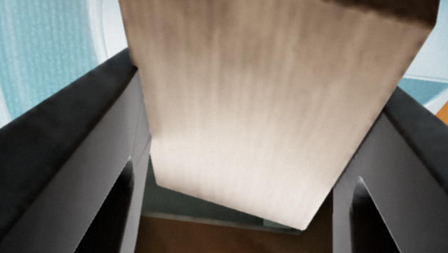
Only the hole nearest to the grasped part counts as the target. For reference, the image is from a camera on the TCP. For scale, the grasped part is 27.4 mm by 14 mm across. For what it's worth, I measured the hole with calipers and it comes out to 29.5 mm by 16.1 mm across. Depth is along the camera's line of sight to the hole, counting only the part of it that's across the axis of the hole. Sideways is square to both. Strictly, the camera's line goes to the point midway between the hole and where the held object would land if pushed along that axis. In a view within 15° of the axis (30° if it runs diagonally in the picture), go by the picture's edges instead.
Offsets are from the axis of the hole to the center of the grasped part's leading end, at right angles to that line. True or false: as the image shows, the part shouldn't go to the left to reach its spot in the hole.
False
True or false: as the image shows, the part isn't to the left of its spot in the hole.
True
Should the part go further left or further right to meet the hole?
left
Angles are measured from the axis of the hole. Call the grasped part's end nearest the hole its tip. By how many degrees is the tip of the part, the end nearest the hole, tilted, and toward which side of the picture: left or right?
6° to the right
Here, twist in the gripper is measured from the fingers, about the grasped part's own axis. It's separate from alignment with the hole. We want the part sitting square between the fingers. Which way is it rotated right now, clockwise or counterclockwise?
Right now it's rotated clockwise, by 12°.
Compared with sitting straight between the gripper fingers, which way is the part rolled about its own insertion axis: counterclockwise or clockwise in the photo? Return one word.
clockwise
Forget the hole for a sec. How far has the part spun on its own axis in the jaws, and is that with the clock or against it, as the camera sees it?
12 degrees with the clock
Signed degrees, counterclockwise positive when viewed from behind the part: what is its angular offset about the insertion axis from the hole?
-12
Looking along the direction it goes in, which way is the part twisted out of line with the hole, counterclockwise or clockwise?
It's twisted 12° clockwise out of line.
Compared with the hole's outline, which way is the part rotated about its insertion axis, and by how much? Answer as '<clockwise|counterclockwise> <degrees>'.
clockwise 12
